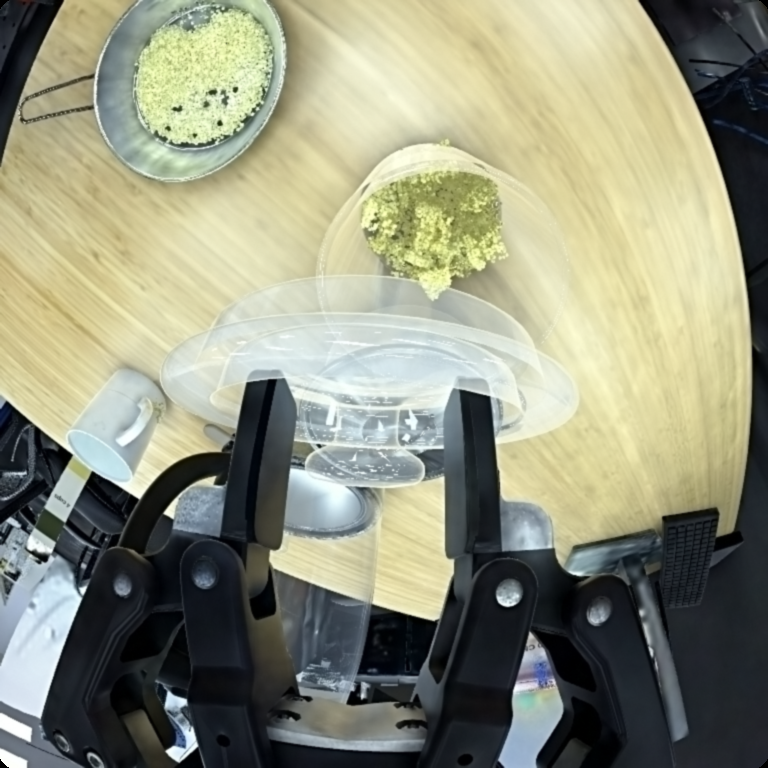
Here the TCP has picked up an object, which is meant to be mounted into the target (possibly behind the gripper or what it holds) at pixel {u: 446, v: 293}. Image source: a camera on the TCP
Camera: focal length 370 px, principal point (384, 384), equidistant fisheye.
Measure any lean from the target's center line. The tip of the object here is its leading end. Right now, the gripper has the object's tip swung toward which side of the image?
Right

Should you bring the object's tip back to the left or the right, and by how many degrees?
The left, 2°

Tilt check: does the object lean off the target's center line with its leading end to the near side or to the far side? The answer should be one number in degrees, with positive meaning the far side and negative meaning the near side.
-32

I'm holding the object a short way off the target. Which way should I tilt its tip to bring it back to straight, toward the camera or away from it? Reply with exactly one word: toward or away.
away

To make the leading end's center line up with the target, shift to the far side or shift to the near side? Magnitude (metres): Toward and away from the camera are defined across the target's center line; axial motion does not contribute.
Far side, 0.003 m

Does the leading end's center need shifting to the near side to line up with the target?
No

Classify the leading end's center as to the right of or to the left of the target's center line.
Left

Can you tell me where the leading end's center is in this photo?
(371, 359)

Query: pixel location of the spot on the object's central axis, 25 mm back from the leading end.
(365, 465)

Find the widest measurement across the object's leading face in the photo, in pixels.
322 px

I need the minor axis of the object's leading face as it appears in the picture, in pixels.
128 px

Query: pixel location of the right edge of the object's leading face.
(527, 362)

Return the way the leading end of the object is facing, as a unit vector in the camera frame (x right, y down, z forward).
[0.05, -0.96, 0.29]

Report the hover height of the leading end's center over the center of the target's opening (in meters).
0.039 m

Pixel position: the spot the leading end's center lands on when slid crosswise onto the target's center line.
(459, 368)

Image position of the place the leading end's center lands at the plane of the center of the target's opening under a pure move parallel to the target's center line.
(381, 285)
